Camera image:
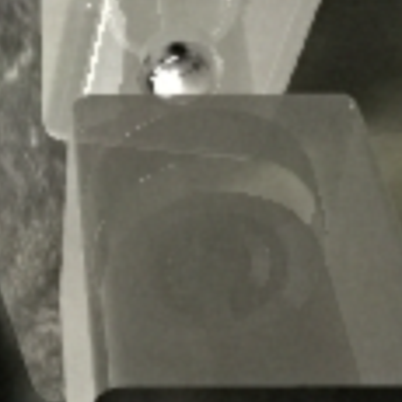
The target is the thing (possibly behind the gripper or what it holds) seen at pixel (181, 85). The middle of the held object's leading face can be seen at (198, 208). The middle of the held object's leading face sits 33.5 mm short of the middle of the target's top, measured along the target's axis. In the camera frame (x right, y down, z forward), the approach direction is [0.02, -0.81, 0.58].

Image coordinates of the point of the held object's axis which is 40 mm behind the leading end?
(228, 366)

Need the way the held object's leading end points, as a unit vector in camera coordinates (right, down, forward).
[0.00, -0.73, 0.68]

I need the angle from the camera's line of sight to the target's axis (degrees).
40°

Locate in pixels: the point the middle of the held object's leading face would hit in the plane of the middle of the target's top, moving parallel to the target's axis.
(184, 83)

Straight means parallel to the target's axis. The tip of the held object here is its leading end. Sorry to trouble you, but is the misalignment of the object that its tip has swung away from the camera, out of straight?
Yes

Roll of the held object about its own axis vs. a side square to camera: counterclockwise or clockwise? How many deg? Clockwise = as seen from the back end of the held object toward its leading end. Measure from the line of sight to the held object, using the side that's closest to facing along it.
Clockwise, 15°

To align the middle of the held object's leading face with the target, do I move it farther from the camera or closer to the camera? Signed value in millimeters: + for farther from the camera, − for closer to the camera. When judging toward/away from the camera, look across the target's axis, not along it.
0.3
